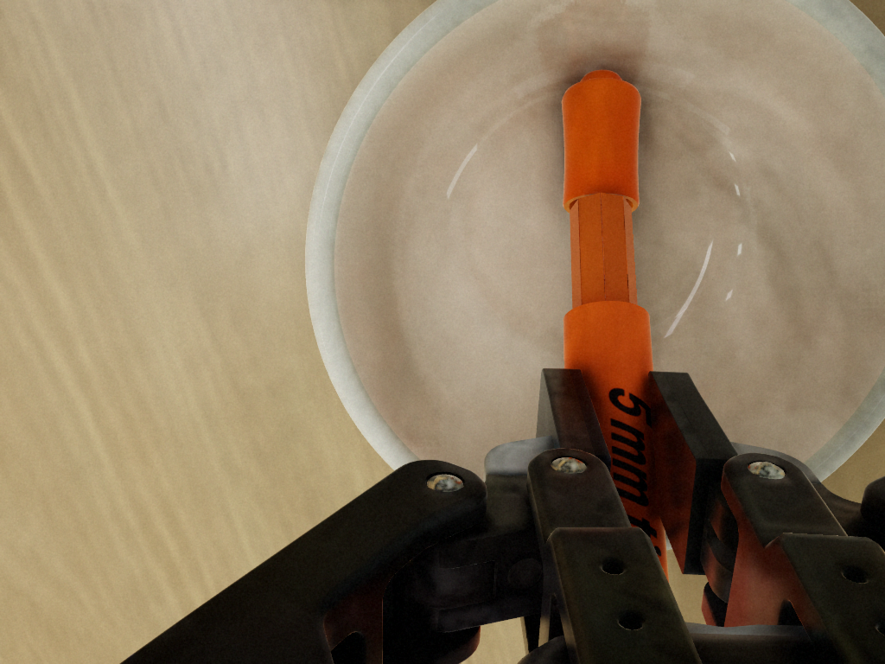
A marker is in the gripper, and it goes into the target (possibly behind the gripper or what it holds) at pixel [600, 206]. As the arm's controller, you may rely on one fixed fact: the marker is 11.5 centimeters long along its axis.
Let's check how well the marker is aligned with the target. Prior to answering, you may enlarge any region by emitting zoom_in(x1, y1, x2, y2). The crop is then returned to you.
zoom_in(430, 120, 770, 460)
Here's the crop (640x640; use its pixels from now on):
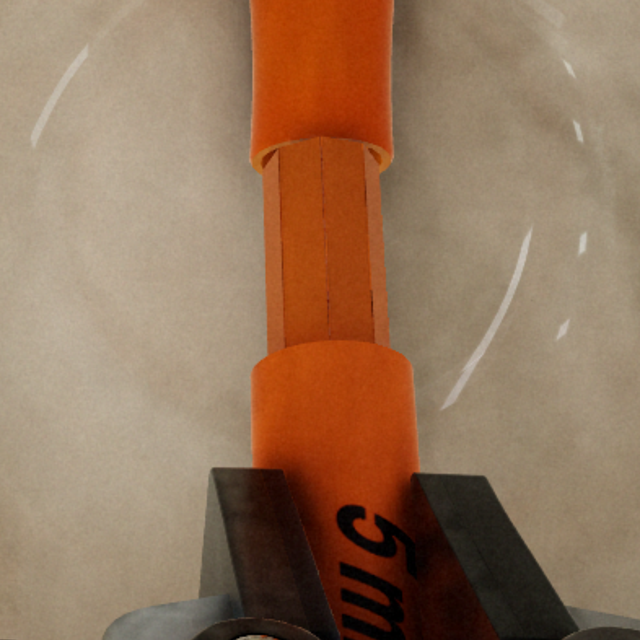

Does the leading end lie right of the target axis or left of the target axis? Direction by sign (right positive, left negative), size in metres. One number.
-0.0001

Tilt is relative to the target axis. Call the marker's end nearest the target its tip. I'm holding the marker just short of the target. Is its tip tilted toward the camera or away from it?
Away from the camera.

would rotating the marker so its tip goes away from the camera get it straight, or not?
no

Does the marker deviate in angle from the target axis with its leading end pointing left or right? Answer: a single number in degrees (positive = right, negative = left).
-2.5

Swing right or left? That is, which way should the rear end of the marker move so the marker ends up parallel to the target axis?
Left

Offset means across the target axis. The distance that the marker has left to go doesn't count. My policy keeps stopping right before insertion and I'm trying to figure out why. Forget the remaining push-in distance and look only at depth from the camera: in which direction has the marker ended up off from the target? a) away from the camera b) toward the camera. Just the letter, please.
b

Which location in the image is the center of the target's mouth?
(321, 162)

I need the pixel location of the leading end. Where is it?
(320, 167)

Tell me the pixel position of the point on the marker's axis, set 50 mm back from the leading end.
(339, 572)

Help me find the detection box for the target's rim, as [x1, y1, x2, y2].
[261, 140, 381, 182]

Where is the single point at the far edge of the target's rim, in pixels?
(320, 182)

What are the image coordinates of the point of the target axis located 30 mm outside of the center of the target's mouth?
(320, 397)

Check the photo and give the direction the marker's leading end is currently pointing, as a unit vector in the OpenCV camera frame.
[0.04, -0.91, 0.41]

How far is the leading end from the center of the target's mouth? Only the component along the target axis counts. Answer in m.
0.0044 m

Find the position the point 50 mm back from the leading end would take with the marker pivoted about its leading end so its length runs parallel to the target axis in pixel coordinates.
(318, 592)

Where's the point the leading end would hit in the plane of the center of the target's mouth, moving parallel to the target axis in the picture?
(320, 132)

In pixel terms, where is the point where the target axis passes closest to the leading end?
(320, 195)
